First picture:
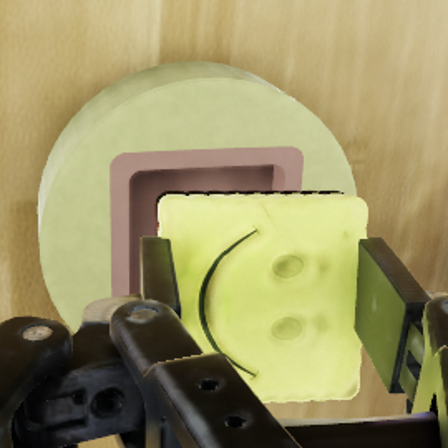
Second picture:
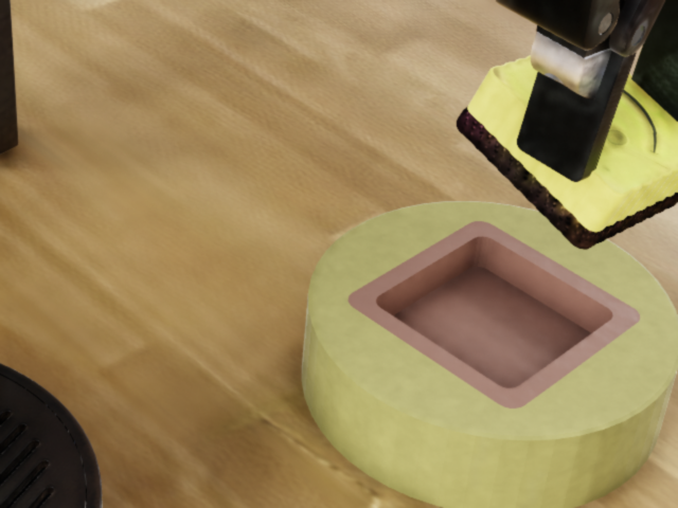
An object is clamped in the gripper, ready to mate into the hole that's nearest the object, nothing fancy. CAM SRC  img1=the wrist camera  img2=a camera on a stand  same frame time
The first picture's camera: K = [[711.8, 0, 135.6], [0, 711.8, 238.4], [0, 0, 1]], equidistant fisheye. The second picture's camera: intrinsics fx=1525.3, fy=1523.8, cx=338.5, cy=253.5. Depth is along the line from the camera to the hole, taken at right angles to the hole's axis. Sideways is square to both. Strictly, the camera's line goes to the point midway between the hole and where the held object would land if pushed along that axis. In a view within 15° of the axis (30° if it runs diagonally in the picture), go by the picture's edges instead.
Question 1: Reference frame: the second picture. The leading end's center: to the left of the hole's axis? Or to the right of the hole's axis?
right

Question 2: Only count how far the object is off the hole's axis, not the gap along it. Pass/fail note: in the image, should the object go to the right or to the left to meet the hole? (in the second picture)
To the left

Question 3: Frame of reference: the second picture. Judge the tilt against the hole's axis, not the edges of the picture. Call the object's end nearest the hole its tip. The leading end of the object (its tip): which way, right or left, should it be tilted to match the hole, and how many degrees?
Right, 19°

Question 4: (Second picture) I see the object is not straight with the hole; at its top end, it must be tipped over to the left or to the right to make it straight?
It must be tipped to the left.

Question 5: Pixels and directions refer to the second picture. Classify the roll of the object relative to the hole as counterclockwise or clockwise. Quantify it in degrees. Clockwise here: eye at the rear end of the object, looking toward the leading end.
clockwise, 1 degree

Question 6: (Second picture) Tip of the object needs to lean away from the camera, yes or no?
No

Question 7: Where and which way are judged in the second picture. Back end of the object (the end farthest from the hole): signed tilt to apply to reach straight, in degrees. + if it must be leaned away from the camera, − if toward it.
3°

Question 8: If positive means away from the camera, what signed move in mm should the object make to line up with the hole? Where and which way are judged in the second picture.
+5 mm

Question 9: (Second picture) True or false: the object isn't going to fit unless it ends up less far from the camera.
False

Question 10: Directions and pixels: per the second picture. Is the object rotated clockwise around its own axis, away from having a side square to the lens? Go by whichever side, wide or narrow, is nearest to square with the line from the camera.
yes
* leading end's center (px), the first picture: [251, 287]
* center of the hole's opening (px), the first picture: [206, 242]
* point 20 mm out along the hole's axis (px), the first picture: [220, 267]
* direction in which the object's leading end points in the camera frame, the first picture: [0.00, -0.12, 0.99]
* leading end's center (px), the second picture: [567, 164]
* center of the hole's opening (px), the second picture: [495, 307]
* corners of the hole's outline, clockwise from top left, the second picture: [370, 301], [482, 233], [618, 314], [509, 392]
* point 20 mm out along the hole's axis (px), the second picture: [504, 256]
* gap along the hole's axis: 59 mm
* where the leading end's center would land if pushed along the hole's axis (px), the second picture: [534, 325]
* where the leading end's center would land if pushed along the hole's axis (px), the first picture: [201, 206]
